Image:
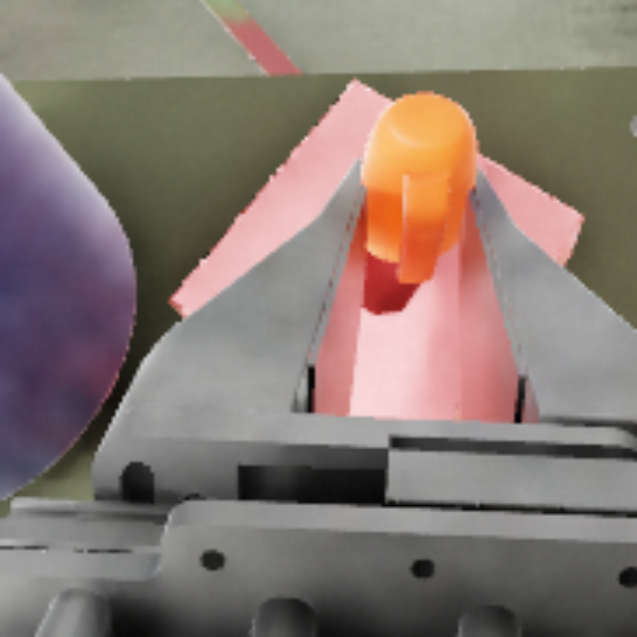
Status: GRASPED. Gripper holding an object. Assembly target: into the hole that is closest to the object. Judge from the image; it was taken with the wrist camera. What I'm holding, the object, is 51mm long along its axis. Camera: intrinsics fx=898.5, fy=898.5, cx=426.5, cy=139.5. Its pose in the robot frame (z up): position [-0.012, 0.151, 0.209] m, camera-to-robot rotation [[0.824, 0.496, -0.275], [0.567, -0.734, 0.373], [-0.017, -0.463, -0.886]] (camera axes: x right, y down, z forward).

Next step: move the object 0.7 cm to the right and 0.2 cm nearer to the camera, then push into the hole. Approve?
Not yet. That move goes the wrong way. Swing the object's top 4 degrees to the left and 3 degrees further from the camera, pivoting on its bottom. Move the object 0.7 cm to the left and 0.2 cm nearer to the camera. Then push it straight in.

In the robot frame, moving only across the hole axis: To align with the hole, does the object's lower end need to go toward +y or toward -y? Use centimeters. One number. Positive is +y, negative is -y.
-0.6

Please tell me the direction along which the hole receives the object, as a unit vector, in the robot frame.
[0.00, 0.00, -1.00]

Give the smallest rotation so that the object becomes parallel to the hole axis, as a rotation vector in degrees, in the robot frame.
[1, -5, 0]

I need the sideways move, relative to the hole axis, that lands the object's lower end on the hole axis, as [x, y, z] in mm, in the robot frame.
[-3.5, -6.4, 0.0]

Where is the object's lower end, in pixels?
(411, 231)

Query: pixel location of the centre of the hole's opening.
(382, 257)

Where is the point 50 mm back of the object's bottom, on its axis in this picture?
(427, 125)

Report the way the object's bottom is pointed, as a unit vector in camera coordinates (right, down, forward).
[-0.07, 0.43, 0.90]

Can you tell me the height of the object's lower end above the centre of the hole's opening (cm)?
0.7 cm

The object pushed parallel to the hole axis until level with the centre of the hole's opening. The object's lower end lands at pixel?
(412, 242)
